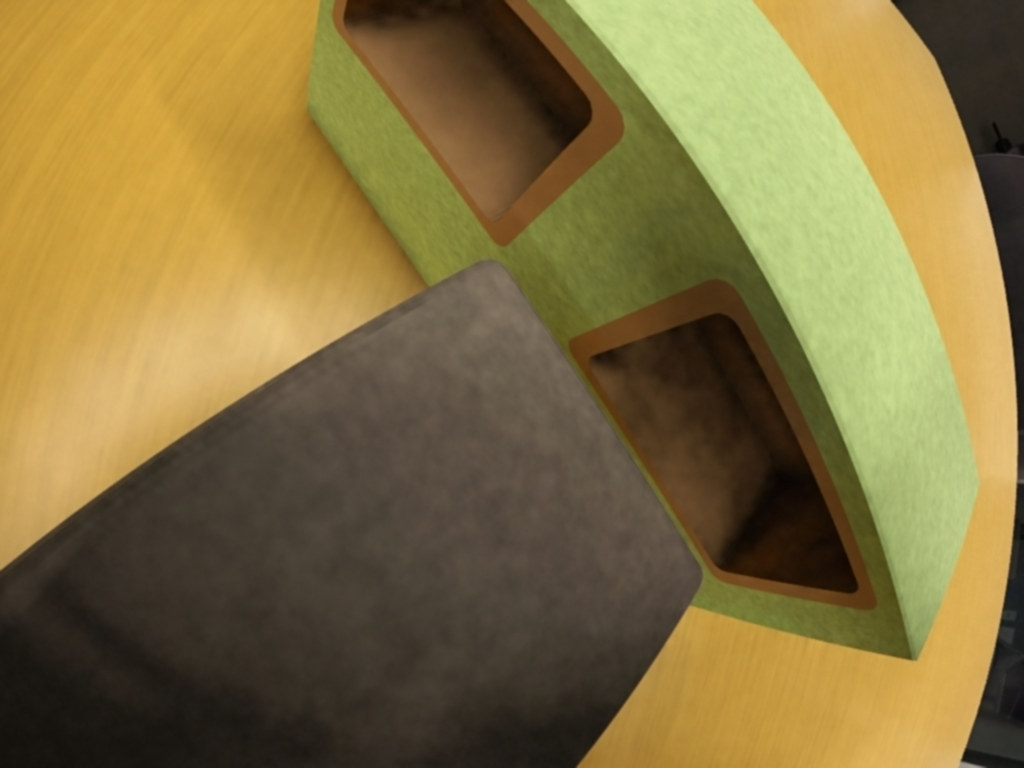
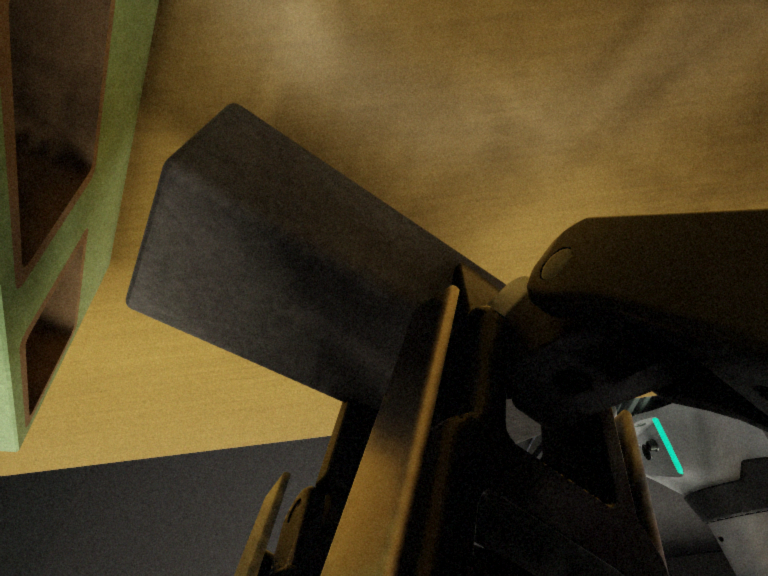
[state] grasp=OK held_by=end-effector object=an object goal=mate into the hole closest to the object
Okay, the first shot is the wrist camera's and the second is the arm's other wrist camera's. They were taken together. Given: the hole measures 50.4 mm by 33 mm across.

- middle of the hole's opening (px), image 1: [726, 476]
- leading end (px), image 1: [542, 449]
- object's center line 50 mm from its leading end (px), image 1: [252, 712]
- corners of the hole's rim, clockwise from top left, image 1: [583, 358], [729, 307], [861, 595], [717, 570]
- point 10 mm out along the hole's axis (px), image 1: [689, 521]
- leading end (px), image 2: [173, 206]
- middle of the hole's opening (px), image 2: [66, 113]
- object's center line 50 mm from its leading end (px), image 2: [350, 300]
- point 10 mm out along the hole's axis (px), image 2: [134, 141]
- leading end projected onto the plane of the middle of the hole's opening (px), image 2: [80, 172]
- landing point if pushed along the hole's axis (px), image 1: [625, 375]
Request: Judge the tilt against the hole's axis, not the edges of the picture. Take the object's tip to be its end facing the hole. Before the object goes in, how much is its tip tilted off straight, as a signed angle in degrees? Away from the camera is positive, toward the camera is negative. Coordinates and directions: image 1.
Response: +12°
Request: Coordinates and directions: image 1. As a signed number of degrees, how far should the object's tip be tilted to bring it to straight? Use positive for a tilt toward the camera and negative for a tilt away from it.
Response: +12°
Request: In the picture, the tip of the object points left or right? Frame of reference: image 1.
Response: left
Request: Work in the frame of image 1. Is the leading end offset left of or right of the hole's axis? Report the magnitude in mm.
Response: left, 22.2 mm
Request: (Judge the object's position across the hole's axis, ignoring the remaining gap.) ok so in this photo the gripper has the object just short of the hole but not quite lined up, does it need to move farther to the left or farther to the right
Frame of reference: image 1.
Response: farther to the right
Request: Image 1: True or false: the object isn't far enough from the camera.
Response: True
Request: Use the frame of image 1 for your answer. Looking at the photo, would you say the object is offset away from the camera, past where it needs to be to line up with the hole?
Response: No
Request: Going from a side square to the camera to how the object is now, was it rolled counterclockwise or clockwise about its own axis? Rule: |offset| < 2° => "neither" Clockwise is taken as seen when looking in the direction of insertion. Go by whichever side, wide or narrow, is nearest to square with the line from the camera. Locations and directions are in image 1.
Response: clockwise
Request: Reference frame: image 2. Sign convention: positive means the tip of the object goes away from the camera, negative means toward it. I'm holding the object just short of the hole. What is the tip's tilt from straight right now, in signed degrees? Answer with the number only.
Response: 9
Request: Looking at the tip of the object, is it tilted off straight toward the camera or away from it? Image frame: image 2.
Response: Away
